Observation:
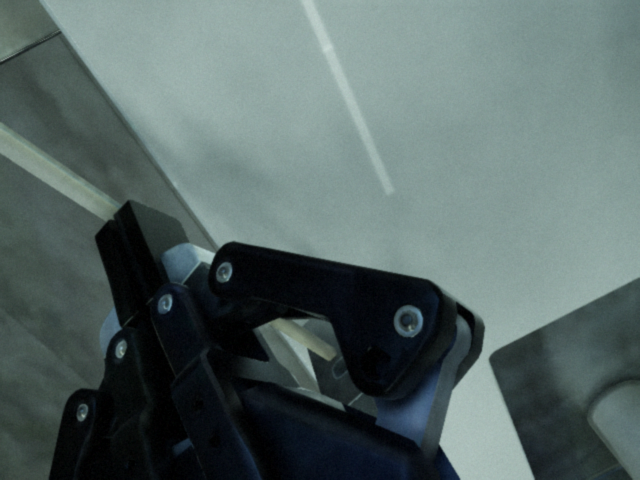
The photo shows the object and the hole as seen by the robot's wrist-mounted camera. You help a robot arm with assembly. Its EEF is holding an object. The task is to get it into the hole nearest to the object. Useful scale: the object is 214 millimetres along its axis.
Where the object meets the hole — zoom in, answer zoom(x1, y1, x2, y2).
zoom(250, 300, 350, 400)
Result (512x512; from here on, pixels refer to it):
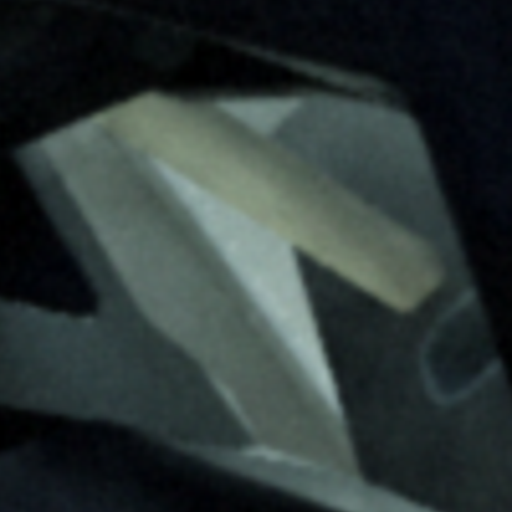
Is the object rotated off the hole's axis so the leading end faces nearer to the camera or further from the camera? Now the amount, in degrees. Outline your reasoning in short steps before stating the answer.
If it were straight, the object would be seen about 52° from end-on
It's seen about 51° from end-on
Its tail end leans 52 - 51 = 1° nearer to the camera, so its leading end points further from the camera
Final answer: Further, 1°
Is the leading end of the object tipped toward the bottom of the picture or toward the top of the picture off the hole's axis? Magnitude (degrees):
Down, 3°
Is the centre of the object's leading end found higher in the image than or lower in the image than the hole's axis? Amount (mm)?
Higher, 2.3 mm
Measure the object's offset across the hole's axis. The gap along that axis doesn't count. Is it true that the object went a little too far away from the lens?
Yes
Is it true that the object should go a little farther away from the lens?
No
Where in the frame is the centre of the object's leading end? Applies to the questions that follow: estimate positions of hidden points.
(416, 279)
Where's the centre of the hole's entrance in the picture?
(467, 342)
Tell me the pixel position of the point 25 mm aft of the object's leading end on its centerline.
(201, 136)
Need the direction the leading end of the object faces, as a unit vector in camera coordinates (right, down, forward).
[0.66, 0.54, 0.52]
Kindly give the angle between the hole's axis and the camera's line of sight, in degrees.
50°
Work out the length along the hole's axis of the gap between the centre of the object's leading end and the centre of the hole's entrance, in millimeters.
3.7 mm
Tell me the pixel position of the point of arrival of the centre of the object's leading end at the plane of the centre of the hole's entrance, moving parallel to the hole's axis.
(448, 297)
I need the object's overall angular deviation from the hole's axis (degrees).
3°
